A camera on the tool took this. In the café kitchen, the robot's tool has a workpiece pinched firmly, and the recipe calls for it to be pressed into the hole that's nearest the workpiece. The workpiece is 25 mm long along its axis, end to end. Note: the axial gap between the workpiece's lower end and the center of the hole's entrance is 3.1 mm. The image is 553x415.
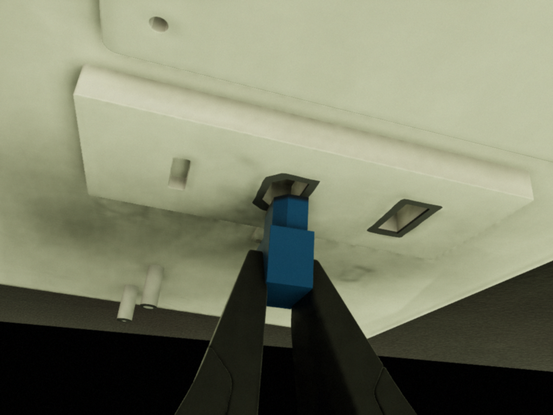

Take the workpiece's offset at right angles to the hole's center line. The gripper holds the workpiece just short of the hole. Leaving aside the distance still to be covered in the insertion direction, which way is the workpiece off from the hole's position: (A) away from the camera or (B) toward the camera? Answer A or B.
A
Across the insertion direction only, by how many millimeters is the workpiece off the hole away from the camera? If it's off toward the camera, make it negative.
+1.9 mm
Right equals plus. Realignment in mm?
-0.9 mm
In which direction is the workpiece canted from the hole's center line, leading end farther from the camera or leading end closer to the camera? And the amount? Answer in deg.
0°
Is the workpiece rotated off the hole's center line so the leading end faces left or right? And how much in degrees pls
left, 1°
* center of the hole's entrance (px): (282, 195)
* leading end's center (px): (284, 208)
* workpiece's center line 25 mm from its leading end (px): (279, 295)
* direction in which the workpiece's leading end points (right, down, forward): [0.06, -0.89, 0.45]
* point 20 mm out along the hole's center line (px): (277, 262)
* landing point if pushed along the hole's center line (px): (285, 198)
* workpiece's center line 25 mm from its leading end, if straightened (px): (277, 295)
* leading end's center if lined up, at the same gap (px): (281, 205)
